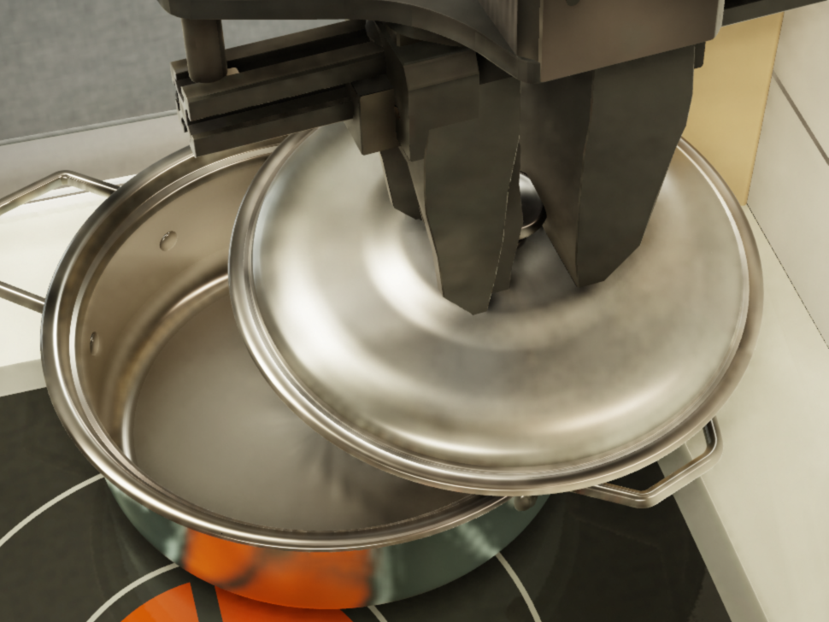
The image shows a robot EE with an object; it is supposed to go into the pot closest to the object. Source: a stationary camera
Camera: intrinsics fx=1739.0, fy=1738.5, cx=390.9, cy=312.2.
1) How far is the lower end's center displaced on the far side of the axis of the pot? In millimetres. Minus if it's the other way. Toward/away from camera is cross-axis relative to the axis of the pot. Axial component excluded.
+1

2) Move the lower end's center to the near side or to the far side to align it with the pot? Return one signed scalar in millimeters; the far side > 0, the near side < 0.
-1

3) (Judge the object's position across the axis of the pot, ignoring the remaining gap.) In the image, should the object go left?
Yes

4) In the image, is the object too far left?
No

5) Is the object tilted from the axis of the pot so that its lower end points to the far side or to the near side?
Far side

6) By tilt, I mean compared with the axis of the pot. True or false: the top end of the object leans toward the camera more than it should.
True

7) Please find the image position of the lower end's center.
(495,265)

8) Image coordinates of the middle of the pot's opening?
(329,306)

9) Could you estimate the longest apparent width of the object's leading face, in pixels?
535 px

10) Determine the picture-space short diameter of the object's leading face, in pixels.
422 px

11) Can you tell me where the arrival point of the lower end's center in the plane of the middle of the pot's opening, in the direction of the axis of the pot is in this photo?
(493,300)
